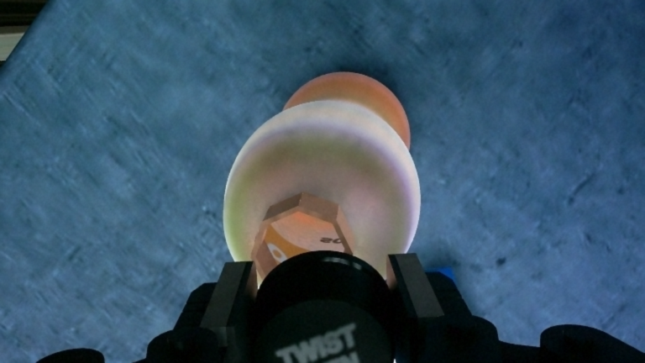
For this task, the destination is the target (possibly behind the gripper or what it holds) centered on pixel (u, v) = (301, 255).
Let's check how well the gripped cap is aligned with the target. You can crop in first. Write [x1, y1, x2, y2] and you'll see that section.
[230, 113, 480, 363]
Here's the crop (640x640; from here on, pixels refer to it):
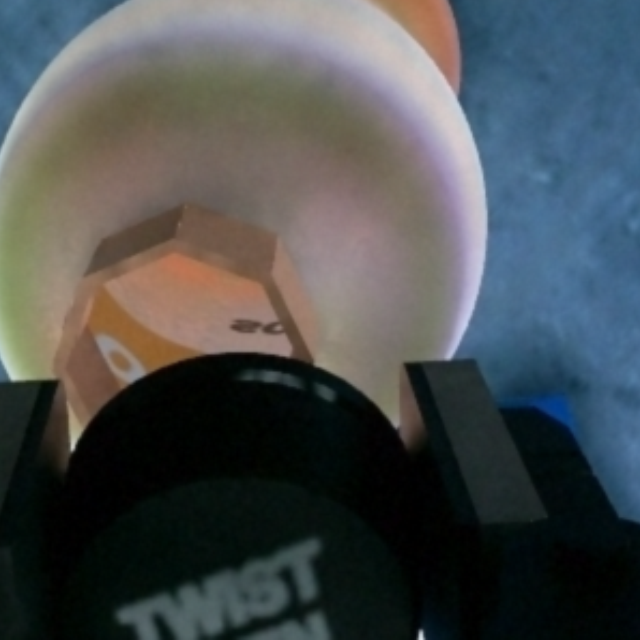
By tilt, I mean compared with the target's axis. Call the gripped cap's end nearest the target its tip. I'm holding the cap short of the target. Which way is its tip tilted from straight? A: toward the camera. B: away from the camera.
A
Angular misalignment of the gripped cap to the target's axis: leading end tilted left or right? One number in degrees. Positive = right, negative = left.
-7
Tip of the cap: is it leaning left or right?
Left.
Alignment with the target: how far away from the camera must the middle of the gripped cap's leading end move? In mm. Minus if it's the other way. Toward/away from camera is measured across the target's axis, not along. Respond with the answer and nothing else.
-4.4
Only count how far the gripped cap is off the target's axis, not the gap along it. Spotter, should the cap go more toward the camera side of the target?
Yes
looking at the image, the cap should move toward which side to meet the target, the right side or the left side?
the left side
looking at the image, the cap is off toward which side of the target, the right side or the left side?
the right side
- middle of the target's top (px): [182, 365]
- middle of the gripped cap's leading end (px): [239, 506]
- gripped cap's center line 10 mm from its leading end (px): [241, 573]
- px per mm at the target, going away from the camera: 9.0
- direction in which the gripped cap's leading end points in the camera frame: [-0.01, -0.40, 0.92]
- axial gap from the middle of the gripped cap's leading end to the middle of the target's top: 19.5 mm
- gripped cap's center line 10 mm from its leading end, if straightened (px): [230, 558]
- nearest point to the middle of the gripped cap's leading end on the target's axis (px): [159, 443]
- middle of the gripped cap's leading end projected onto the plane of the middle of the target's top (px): [252, 422]
